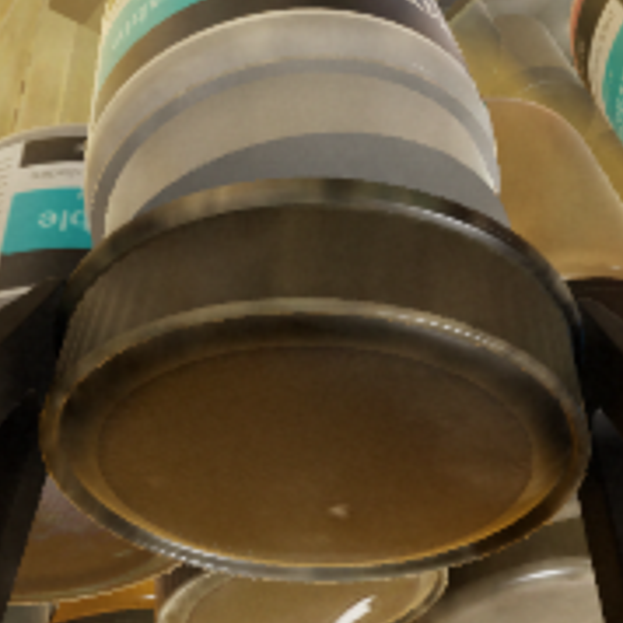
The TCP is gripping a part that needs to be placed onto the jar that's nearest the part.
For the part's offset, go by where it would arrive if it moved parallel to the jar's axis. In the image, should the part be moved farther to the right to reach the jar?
Yes
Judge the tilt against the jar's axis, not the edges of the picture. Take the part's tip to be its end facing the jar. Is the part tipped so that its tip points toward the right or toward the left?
Its tip points toward the right.
